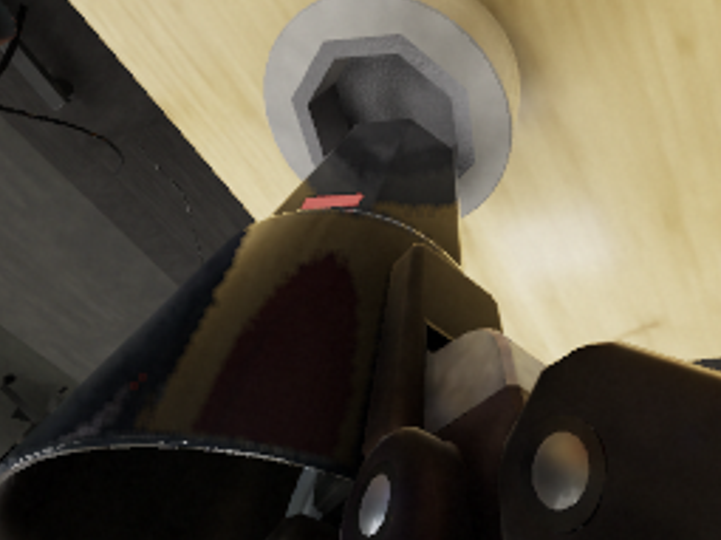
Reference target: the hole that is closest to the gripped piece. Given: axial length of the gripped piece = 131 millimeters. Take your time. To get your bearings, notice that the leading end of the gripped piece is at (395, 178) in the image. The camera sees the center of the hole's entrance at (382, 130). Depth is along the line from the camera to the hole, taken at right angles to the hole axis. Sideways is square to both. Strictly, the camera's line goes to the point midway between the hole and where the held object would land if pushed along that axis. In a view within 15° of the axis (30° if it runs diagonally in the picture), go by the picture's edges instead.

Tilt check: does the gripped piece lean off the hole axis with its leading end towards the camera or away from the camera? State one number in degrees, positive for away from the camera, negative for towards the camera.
+8.5
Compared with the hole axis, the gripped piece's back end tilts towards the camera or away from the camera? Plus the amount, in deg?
8.5 deg towards
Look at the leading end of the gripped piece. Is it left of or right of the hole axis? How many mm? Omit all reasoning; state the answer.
15 mm right
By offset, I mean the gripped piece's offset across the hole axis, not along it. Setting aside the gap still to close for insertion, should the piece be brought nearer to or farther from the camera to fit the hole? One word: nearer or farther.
nearer
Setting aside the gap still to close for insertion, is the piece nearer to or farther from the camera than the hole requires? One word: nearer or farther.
farther
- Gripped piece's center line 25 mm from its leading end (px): (385, 209)
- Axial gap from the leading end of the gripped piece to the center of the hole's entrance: 5 mm
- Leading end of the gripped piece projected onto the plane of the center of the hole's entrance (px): (399, 171)
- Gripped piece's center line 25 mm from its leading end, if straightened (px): (375, 213)
